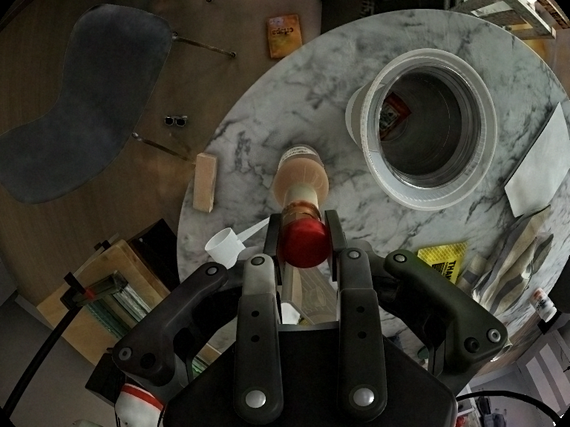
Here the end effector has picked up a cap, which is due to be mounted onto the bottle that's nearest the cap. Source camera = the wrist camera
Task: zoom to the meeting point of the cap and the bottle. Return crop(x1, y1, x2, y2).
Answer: crop(260, 180, 360, 280)
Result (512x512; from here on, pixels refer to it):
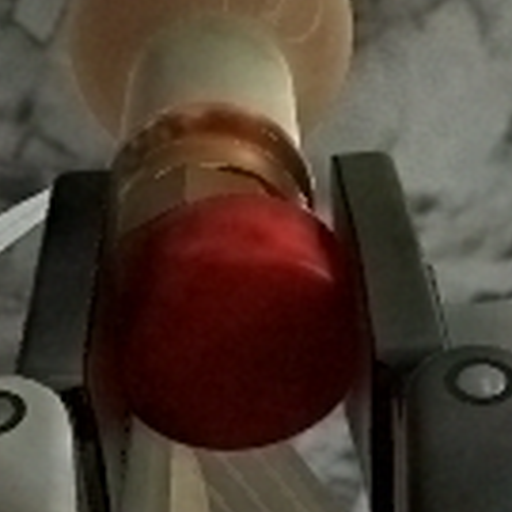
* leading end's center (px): x=230, y=293
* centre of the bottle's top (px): x=197, y=289
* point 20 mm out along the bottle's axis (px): x=194, y=401
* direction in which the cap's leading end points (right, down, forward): [0.08, -0.44, 0.90]
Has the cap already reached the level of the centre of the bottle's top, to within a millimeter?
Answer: yes
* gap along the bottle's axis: 0.6 mm
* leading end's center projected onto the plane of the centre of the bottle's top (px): x=230, y=290
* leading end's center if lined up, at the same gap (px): x=197, y=292
